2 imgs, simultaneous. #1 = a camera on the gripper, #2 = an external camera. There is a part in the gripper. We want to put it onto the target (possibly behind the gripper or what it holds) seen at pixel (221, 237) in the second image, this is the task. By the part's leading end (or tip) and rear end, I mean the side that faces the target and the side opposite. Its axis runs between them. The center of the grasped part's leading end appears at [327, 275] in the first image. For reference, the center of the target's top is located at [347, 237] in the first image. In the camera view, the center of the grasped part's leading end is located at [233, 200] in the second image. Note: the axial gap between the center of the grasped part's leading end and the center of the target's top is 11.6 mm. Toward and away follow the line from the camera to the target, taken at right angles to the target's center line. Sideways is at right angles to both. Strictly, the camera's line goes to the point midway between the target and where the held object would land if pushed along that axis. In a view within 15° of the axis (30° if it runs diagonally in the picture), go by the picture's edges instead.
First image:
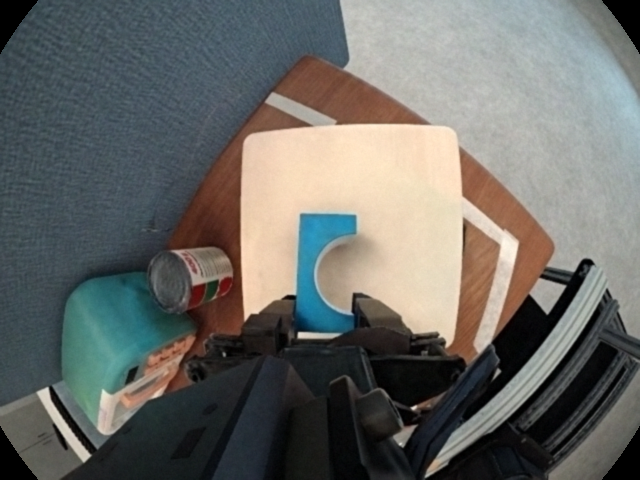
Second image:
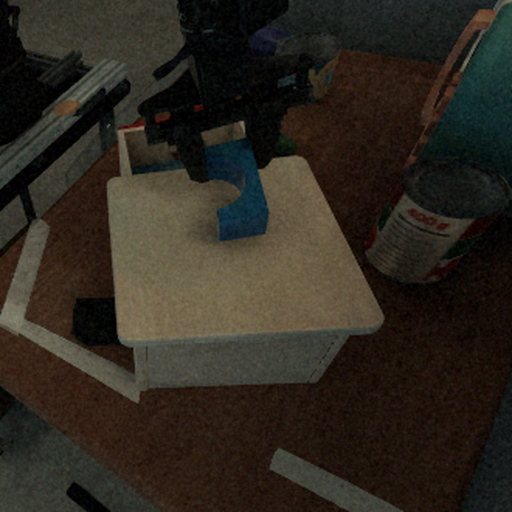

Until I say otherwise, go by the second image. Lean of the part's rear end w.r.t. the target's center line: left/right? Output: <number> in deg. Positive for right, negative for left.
-4
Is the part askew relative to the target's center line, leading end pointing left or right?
right
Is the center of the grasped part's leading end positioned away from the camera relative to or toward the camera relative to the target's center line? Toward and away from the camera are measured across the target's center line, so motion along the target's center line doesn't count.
away
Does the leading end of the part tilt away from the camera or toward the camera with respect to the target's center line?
away
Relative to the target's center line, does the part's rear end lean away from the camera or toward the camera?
toward
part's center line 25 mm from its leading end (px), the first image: [326, 272]
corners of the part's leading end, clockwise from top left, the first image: [304, 226], [351, 227], [349, 325], [301, 324]
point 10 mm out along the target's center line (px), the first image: [346, 237]
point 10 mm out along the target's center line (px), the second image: [223, 227]
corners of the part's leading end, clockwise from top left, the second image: [204, 170], [246, 161], [265, 234], [219, 242]
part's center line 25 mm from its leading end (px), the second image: [234, 181]
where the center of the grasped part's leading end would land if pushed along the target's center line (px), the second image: [231, 212]
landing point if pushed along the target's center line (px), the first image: [329, 272]
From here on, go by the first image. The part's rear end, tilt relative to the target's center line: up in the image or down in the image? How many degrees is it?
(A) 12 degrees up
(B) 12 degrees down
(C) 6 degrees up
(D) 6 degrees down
A
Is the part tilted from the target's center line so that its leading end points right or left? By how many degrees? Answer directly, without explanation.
left, 9 degrees
